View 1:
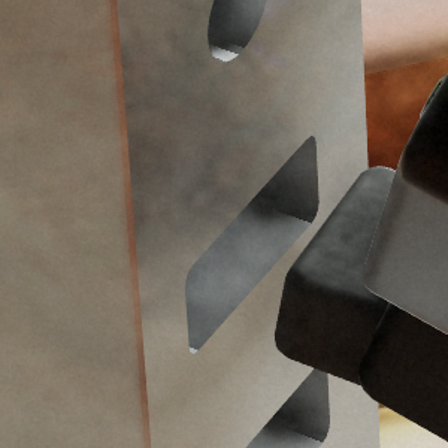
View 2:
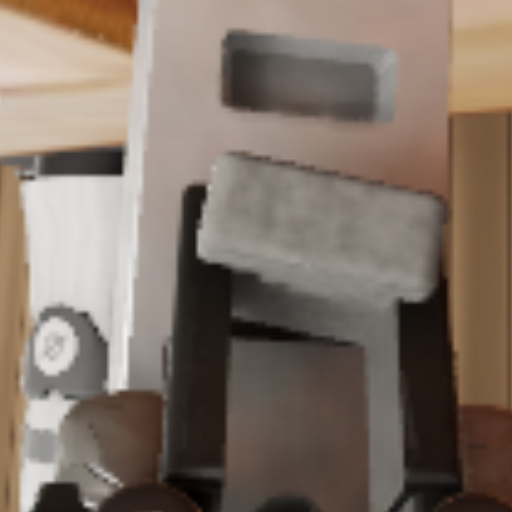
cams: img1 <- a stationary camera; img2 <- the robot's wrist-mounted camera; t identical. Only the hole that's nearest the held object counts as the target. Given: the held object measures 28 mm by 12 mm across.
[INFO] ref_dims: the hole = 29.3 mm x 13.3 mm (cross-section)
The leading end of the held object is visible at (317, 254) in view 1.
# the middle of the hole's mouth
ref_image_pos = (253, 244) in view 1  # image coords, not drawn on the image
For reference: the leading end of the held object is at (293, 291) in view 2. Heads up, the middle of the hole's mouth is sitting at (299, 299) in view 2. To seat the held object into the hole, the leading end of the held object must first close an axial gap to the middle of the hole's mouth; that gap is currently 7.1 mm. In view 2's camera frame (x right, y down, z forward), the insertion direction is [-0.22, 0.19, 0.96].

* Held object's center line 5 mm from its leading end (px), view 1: (356, 268)
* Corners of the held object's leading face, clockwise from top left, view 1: (367, 156), (352, 236), (265, 353), (280, 272)
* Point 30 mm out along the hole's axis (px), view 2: (353, 288)
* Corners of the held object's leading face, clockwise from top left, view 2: (213, 235), (388, 272), (375, 349), (195, 311)
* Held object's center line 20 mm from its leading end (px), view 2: (307, 261)
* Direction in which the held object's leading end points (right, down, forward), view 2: [-0.09, 0.34, 0.94]
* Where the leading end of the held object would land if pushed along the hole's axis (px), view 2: (283, 294)
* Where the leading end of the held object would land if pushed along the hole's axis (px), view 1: (265, 234)
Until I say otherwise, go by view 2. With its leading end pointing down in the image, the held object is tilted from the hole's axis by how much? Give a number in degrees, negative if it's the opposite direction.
8.5
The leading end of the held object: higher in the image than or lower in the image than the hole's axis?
Higher
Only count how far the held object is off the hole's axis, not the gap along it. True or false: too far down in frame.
False
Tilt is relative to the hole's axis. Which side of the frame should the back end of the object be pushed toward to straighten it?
Right
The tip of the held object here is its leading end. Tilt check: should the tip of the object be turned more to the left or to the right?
left
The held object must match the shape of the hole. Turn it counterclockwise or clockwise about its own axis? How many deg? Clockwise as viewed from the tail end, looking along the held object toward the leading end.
9.7 degrees counterclockwise
